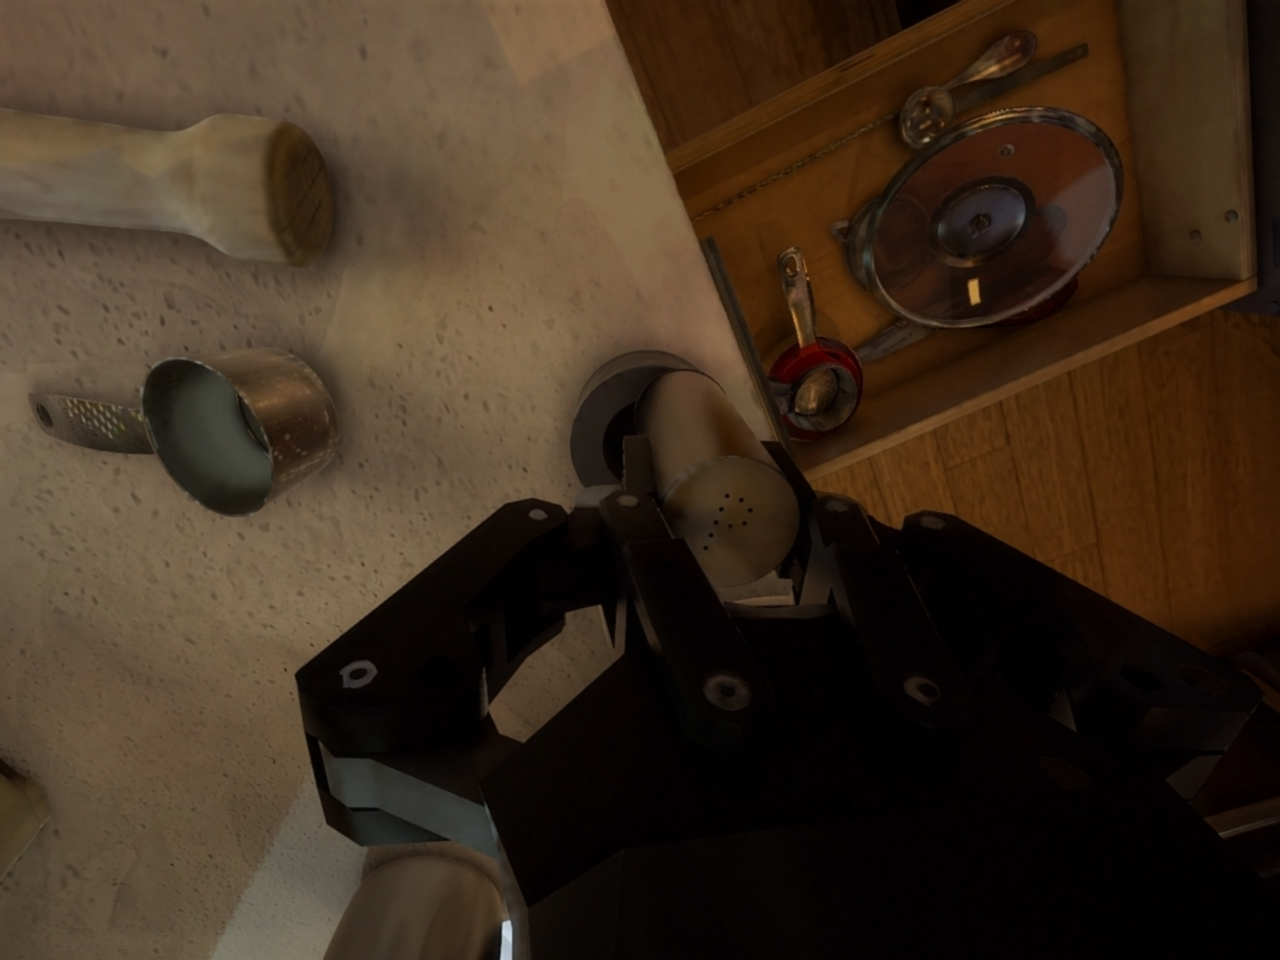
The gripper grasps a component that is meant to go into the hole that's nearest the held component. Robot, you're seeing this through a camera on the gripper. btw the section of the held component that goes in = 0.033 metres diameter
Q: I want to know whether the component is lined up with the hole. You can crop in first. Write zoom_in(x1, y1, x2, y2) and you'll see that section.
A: zoom_in(540, 260, 820, 540)
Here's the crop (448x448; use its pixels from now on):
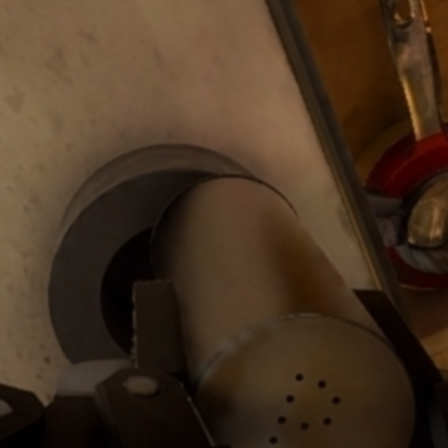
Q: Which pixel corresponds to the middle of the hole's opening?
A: (179, 299)
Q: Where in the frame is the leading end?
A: (227, 250)
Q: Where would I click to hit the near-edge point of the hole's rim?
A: (157, 224)
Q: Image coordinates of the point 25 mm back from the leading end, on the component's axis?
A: (243, 289)
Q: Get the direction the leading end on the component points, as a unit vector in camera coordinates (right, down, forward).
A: [-0.06, -0.39, 0.92]
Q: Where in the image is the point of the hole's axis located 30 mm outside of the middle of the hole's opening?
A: (189, 352)
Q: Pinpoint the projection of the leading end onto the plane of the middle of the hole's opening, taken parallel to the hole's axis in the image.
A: (226, 247)
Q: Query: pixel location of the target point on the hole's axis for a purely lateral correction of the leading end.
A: (179, 302)
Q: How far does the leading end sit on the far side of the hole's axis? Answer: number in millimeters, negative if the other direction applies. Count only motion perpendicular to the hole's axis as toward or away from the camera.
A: -8
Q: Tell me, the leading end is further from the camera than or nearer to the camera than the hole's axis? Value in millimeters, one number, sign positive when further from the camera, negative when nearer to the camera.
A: -8
